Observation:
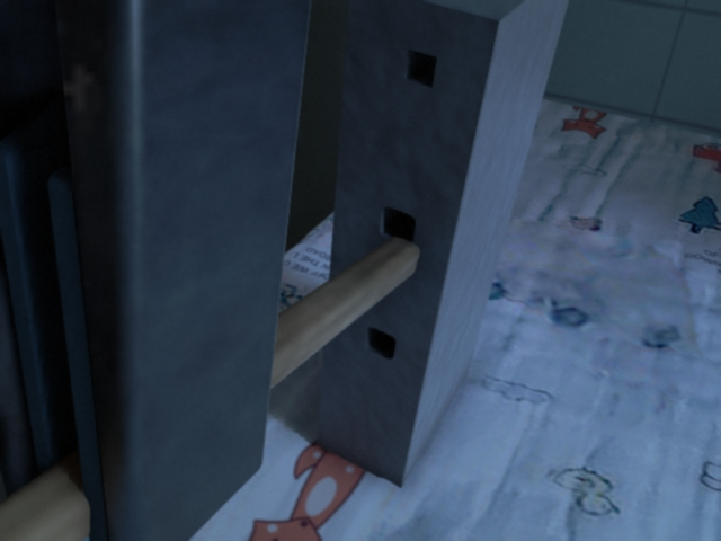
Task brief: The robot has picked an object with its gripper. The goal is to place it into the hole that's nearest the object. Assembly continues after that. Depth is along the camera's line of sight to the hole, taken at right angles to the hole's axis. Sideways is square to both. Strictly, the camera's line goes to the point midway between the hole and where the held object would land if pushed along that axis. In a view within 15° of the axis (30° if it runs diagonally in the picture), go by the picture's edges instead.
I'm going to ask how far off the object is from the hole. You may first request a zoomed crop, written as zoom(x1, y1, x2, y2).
zoom(330, 190, 500, 360)
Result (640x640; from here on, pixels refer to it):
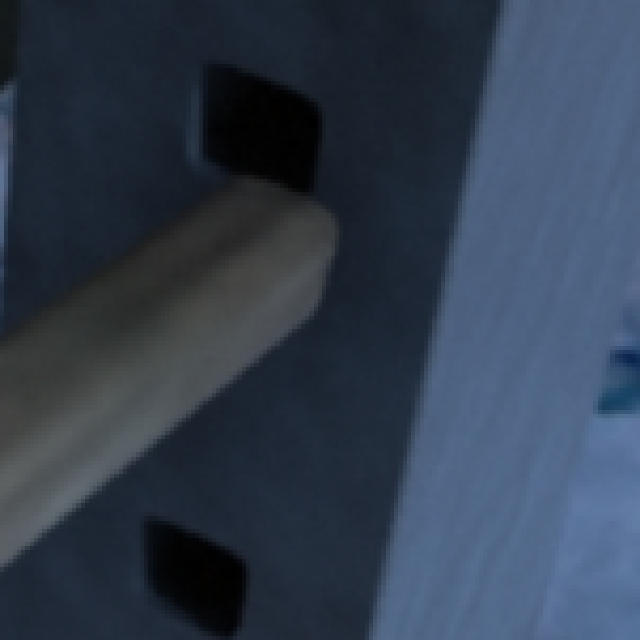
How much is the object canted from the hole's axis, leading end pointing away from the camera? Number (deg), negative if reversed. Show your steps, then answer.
If it were straight, the object would be seen about 42° from end-on
It's seen about 31° from end-on
Its rear end leans 42 - 31 = 11° towards the camera, so its leading end points away from the camera
=> +11
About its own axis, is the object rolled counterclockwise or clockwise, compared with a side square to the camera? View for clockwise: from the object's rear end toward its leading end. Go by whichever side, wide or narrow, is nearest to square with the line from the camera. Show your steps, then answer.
Across its leading end, its midline runs from (237, 211) to (339, 257)
Square to the camera, that would run from (253, 187) to (322, 281)
So it's rolled about 33° counterclockwise
=> counterclockwise
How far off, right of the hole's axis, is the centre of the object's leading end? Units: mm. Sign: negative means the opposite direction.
+5.0
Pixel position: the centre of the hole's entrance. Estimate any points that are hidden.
(252, 136)
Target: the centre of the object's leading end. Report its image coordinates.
(287, 234)
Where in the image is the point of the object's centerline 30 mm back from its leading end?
(13, 439)
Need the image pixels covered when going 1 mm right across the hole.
18.0
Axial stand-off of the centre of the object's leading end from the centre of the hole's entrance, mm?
4.6 mm
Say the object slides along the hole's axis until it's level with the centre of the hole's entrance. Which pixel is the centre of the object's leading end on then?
(323, 192)
